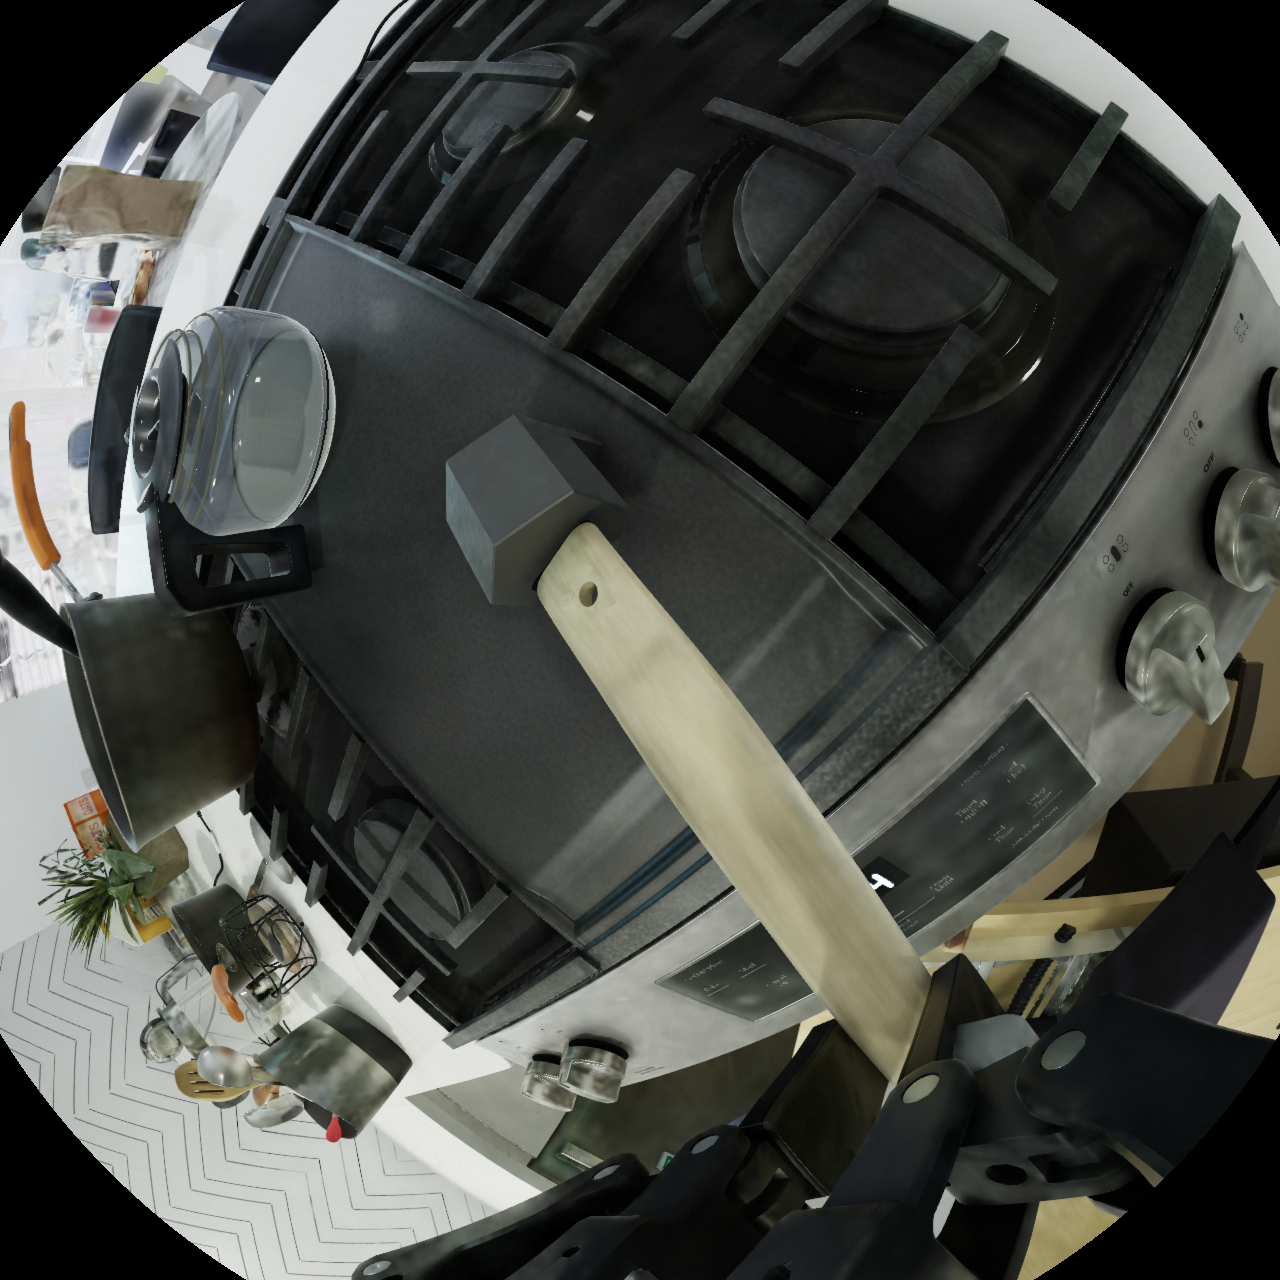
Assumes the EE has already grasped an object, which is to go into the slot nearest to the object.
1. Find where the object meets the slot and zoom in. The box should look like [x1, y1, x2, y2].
[350, 430, 830, 910]
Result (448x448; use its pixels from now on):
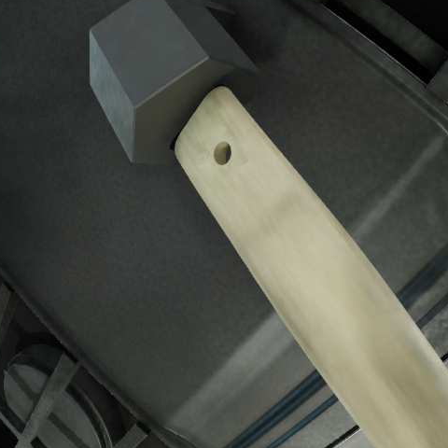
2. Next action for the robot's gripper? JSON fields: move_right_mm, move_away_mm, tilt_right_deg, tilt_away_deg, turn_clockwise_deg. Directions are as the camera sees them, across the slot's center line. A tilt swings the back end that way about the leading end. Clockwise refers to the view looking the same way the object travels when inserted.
{"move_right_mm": -0.3, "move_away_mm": 4.4, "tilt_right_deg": -1, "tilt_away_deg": 7, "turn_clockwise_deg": 0}
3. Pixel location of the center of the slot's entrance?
(196, 118)
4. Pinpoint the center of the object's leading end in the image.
(197, 117)
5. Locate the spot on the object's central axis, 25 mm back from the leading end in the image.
(239, 176)
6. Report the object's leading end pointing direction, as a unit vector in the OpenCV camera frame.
[-0.52, -0.71, 0.48]
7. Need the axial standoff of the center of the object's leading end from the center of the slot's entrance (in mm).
3.1
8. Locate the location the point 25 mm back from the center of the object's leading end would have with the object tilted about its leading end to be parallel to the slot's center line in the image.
(241, 182)
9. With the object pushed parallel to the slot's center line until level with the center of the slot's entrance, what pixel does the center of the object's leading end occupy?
(192, 110)
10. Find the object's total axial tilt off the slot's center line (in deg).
7.1
